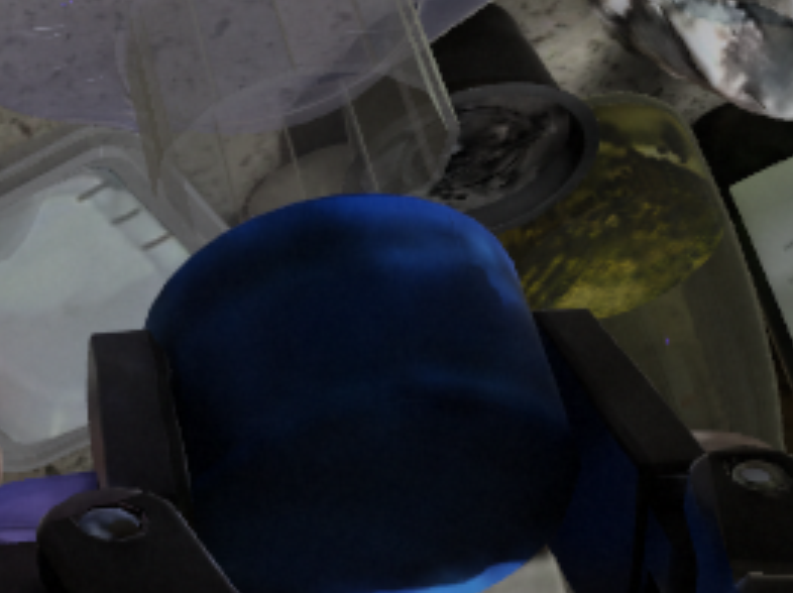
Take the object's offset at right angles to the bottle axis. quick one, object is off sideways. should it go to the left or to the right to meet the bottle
to the right
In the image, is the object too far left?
Yes
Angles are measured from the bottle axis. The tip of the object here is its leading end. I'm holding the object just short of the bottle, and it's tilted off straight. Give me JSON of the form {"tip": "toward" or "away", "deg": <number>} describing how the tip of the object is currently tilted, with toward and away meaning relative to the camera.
{"tip": "away", "deg": 9}
